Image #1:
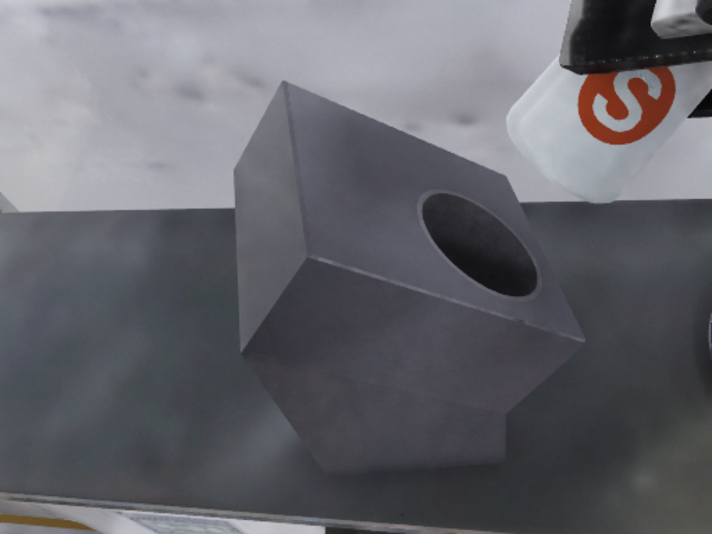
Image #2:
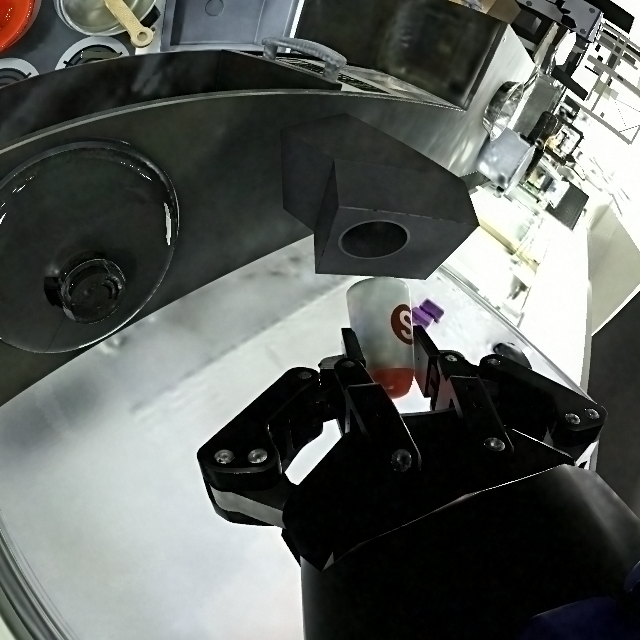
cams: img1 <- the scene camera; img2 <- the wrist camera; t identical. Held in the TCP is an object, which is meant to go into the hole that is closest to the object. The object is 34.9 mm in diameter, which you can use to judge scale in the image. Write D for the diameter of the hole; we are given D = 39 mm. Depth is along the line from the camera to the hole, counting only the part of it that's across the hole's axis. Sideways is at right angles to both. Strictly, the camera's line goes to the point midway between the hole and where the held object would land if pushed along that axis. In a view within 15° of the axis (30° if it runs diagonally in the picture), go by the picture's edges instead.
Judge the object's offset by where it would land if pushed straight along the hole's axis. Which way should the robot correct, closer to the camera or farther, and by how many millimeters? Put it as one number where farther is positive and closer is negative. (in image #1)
-1.6 mm
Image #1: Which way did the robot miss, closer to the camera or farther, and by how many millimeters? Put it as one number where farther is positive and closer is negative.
+1.6 mm
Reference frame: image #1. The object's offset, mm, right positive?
0.8 mm
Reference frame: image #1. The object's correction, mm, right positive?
-0.8 mm
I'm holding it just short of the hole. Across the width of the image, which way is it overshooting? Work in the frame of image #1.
To the right.
